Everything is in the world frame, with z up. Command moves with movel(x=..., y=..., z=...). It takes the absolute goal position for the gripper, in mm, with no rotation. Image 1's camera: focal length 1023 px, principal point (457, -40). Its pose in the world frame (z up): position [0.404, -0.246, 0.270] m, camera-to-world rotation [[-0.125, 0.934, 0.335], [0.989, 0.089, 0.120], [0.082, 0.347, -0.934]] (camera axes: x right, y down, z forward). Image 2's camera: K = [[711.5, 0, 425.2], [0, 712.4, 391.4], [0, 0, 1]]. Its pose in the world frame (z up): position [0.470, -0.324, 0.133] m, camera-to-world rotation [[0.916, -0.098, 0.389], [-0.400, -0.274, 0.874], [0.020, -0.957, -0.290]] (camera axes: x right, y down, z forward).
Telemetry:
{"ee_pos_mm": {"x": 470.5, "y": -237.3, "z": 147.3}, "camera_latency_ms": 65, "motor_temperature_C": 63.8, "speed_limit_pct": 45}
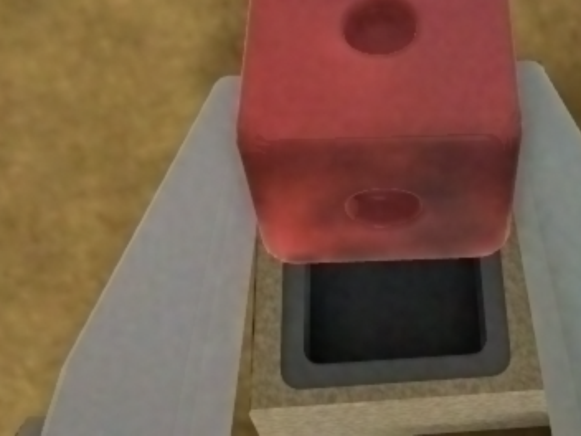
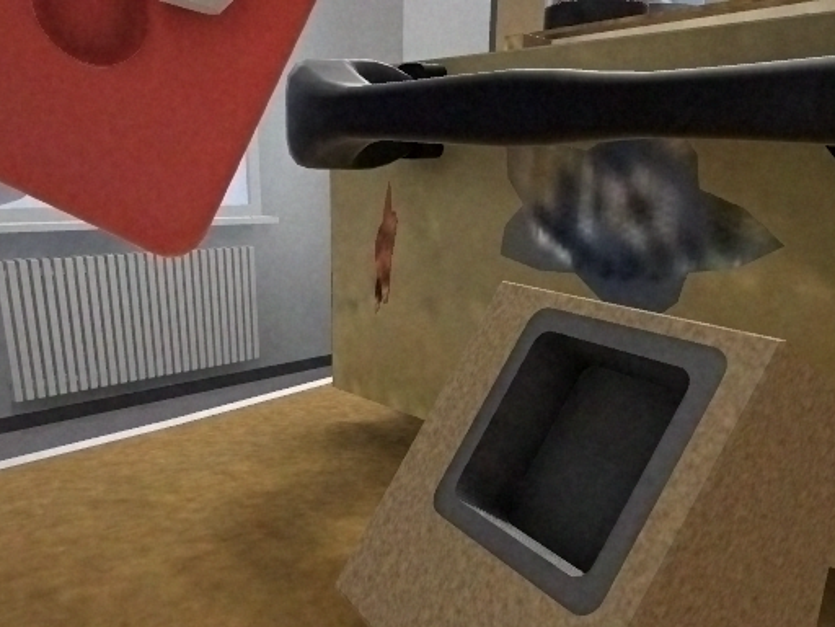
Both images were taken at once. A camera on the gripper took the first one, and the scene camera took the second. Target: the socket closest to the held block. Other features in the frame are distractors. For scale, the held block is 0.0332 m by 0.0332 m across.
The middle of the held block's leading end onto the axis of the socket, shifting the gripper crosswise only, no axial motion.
movel(x=464.8, y=-237.5, z=138.6)

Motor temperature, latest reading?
63.8 C
